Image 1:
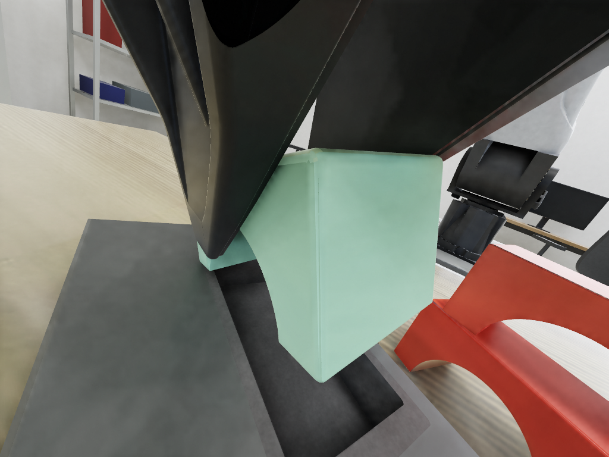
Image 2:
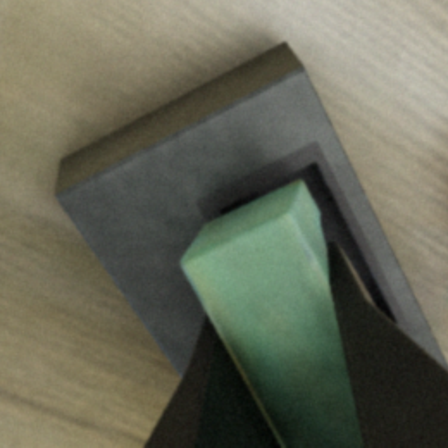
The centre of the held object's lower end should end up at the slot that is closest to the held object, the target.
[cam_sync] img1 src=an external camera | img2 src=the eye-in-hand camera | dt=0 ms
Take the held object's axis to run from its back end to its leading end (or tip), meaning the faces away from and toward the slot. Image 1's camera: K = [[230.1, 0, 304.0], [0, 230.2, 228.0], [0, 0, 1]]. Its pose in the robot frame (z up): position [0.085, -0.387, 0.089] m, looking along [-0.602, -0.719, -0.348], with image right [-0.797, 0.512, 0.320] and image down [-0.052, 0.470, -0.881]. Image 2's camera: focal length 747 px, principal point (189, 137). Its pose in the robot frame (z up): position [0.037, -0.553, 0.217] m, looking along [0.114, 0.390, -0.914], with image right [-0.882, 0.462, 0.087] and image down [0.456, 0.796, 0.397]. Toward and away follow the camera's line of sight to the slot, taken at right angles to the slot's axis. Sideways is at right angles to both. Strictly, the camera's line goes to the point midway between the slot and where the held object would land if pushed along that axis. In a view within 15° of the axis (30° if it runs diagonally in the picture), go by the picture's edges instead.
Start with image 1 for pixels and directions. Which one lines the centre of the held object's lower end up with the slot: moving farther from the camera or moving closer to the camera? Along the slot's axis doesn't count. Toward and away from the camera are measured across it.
Farther
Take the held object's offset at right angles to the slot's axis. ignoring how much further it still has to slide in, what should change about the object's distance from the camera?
make it farther
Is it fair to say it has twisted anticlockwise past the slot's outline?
Yes
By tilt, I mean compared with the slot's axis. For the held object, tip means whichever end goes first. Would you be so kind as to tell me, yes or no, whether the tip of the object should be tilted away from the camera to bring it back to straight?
Yes
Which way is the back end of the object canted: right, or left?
It's canted left.
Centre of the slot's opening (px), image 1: (287, 316)
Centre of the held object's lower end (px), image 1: (287, 277)
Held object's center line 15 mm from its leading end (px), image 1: (284, 222)
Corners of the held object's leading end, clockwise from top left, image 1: (199, 261), (277, 244), (433, 304), (321, 389)
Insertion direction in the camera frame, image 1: [-0.32, 0.88, 0.35]
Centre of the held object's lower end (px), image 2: (306, 300)
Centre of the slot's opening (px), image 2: (309, 271)
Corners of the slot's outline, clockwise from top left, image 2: (212, 213), (315, 161), (398, 324), (304, 368)
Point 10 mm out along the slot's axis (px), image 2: (318, 292)
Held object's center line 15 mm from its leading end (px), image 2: (299, 324)
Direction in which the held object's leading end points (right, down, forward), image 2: [0.25, -0.20, 0.95]
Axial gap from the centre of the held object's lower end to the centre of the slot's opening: 12.8 mm
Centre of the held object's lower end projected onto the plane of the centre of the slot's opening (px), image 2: (295, 273)
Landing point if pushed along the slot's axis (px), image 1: (274, 314)
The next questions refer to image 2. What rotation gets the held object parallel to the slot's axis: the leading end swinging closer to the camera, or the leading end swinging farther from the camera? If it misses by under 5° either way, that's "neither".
Closer
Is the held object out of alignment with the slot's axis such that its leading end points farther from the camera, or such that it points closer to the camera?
Farther
